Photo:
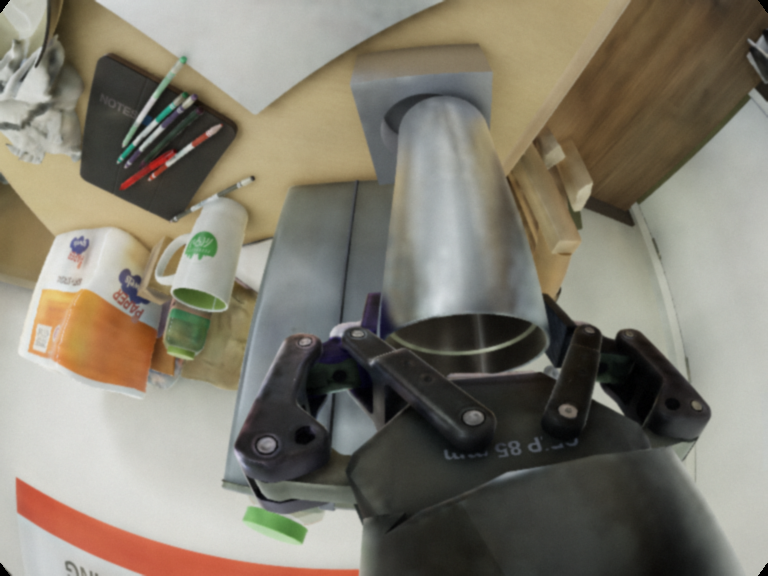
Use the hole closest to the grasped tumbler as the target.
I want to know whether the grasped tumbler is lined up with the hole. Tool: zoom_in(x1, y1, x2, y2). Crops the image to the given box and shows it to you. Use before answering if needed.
zoom_in(210, 10, 600, 400)
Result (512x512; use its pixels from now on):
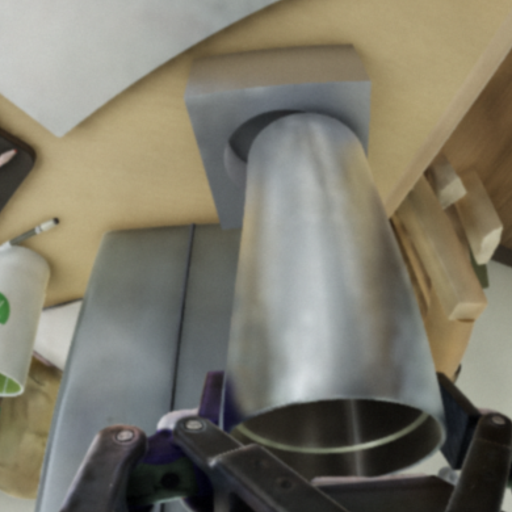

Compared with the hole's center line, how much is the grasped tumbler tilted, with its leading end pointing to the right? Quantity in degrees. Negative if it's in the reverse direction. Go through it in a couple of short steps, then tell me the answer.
Leading end at [306, 163]
50 mm back along its center line: [312, 208]
If it were straight, that would be at [313, 217]
The difference has a component of 0.2 px to the left
At about 1.79 px/mm, that's 0.2 / 1.79 = 0.1 mm
Its rear end leans asin(0.1 / 50) = 0° that way
Answer: 0

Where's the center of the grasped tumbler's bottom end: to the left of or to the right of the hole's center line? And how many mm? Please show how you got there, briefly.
Leading end at [306, 163], hole at [285, 160]
Gap along the axis ≈ 6.6 mm
Pushed straight in, it lands at [305, 157]
Its miss has a component of 20.3 px to the right
Scale that way ≈ 1.54 px/mm
Offset = 20.3 / 1.54 = 13.2 mm
Answer: Right, 13.2 mm

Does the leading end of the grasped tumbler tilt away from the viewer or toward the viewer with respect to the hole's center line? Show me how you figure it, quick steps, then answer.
If it were straight, the grasped tumbler would be seen about 38° from end-on
It's seen about 30° from end-on
Its rear end leans 38 - 30 = 8° toward the viewer, so its leading end points away from the viewer
Answer: Away

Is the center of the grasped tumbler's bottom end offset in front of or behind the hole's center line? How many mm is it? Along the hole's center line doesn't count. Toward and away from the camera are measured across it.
In front, 0.9 mm
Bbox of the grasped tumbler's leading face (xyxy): [248, 112, 363, 209]
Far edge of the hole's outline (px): [291, 203]
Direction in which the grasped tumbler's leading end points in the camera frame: [0.07, -0.84, 0.55]
